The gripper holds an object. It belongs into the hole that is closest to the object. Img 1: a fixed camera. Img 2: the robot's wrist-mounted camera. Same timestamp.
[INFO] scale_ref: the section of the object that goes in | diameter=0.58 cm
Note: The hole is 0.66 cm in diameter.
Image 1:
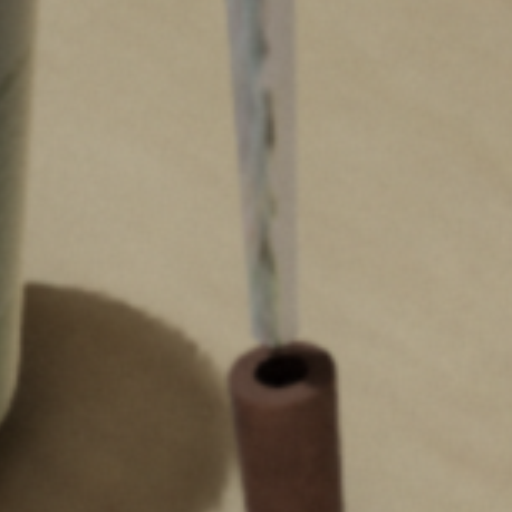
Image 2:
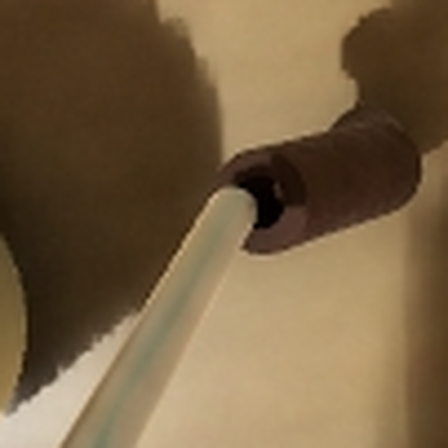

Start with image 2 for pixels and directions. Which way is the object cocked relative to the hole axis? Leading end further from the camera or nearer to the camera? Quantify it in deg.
12° further

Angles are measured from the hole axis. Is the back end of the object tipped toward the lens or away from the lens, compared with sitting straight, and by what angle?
Toward the lens, 12°

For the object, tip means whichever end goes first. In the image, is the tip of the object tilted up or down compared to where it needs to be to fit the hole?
up

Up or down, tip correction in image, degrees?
Down 15°

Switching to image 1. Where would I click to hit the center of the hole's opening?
(281, 371)

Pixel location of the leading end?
(275, 326)

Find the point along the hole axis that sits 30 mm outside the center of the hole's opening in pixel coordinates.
(259, 136)

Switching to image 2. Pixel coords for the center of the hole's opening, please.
(259, 202)

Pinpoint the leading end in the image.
(232, 210)

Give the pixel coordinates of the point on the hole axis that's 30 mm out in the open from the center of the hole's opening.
(132, 238)

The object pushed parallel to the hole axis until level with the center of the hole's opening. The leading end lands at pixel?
(257, 203)

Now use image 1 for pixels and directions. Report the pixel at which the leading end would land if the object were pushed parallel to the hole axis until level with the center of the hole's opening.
(279, 370)
